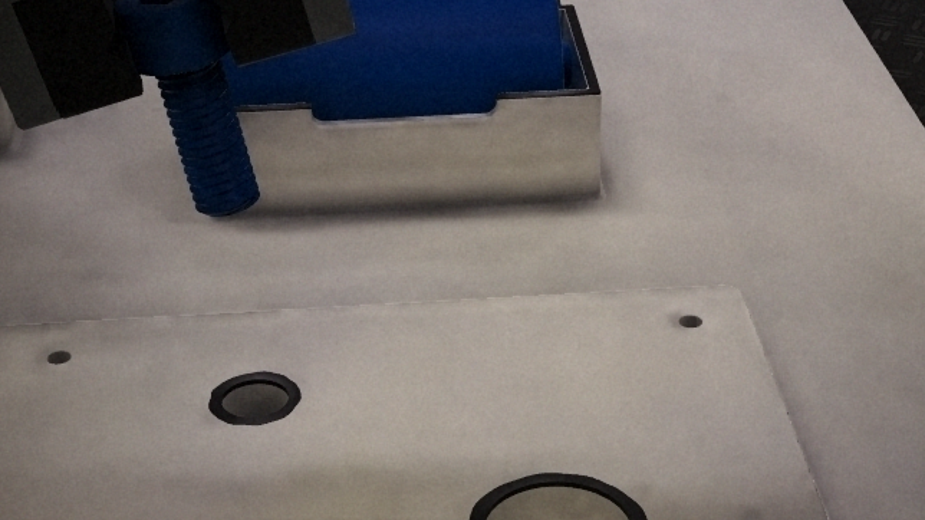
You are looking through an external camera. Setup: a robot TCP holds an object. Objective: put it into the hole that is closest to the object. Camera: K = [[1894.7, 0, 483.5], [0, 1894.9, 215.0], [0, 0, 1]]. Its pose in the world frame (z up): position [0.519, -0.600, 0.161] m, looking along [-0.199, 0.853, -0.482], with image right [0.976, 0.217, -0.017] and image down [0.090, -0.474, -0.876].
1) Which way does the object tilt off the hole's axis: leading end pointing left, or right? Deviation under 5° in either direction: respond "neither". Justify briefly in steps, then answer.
Leading end at (228, 202)
20 mm back along its center line: (184, 54)
If it were straight, that would be at (214, 52)
The difference has a component of 30.0 px left
At about 8.57 px/mm, that's 30.0 / 8.57 = 3.5 mm
Its upper end leans asin(3.5 / 20) = 10° that way, so its leading end points right
Answer: Right
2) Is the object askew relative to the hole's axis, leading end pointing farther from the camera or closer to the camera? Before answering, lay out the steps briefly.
If it were straight, the object would be seen about 62° from end-on
It's seen about 65° from end-on
Its upper end leans 65 - 62 = 3° farther from the camera, so its leading end points closer to the camera
Answer: Closer
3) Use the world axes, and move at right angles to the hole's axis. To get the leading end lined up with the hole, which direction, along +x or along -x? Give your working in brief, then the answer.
Move right ≈ 1.1 mm, along [0.93, 0.37, 0.00]
Move farther from the camera ≈ 8.7 mm, along [-0.37, 0.93, 0.00]
x: 1.1 × 0.93 + 8.7 × -0.37 = -2.2 mm
Answer: -x
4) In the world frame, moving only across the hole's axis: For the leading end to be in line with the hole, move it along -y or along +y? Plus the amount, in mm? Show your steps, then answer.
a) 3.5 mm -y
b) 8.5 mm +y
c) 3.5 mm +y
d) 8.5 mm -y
Move right ≈ 1.1 mm, along [0.93, 0.37, 0.00]
Move farther from the camera ≈ 8.7 mm, along [-0.37, 0.93, 0.00]
y: 1.1 × 0.37 + 8.7 × 0.93 = 8.5 mm
Answer: b
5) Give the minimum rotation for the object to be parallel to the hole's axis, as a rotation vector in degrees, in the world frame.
[-1, 10, 0]
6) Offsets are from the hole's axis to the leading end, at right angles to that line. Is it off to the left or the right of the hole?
left
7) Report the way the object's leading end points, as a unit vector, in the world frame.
[0.18, 0.02, -0.98]
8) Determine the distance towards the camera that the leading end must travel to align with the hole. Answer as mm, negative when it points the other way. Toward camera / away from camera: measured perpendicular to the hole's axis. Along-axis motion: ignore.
-8.7
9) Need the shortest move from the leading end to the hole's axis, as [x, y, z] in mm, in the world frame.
[-2.2, 8.5, 0.0]
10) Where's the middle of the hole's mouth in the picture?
(255, 398)
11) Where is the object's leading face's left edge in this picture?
(195, 210)
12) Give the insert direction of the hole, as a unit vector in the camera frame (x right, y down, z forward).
[0.02, 0.88, 0.48]
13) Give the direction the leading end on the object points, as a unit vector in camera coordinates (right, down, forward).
[0.20, 0.87, 0.46]
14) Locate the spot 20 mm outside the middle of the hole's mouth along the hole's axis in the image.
(243, 271)
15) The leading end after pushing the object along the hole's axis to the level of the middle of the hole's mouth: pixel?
(250, 436)
